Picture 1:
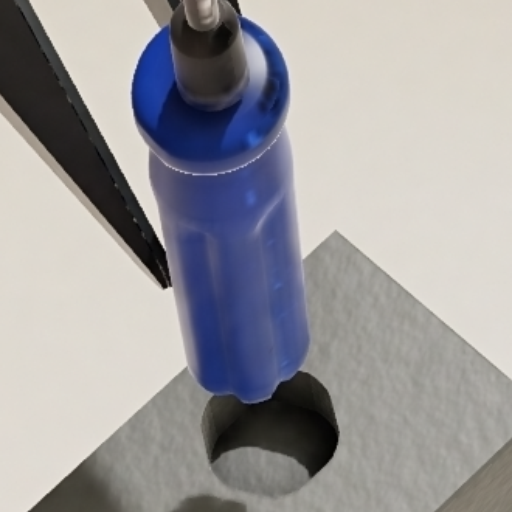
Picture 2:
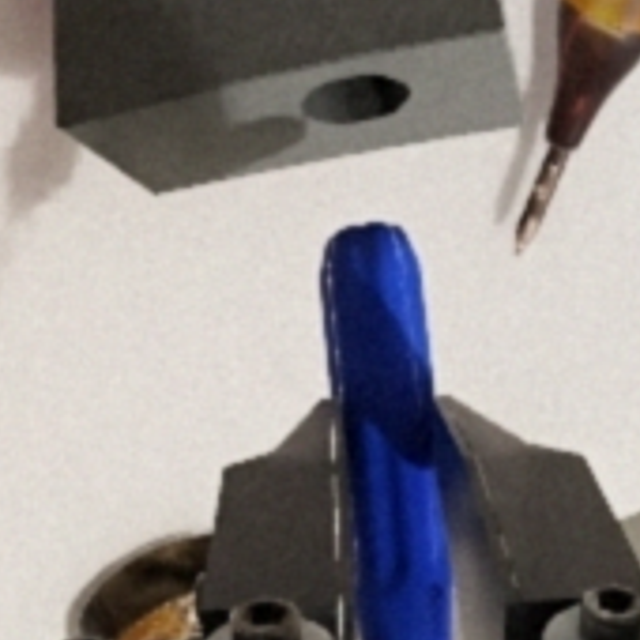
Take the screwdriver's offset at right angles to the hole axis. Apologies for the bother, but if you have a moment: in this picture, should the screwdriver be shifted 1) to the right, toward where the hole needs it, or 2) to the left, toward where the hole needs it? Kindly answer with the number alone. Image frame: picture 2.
1

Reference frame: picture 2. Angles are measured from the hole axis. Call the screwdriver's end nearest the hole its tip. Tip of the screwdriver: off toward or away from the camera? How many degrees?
Toward, 4°
